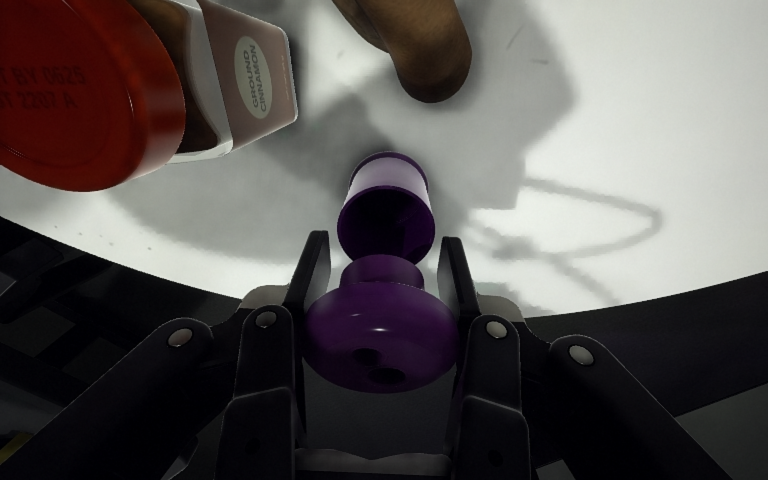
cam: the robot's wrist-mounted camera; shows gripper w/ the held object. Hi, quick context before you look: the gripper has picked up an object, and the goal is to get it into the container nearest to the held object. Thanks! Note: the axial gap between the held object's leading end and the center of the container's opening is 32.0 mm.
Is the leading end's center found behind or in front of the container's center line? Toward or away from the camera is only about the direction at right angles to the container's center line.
behind
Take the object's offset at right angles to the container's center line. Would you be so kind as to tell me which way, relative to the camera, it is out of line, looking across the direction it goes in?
Away from the camera
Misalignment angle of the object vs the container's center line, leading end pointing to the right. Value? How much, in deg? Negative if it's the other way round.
-1
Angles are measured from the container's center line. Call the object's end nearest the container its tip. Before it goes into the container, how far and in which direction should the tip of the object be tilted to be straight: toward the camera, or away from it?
14° away from the camera
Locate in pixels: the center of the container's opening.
(385, 232)
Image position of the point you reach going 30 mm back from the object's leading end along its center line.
(378, 368)
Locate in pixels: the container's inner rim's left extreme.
(340, 229)
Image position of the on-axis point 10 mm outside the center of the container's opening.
(385, 244)
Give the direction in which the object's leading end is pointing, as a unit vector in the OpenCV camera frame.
[0.03, -0.68, 0.74]
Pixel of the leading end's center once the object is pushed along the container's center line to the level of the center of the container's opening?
(385, 239)
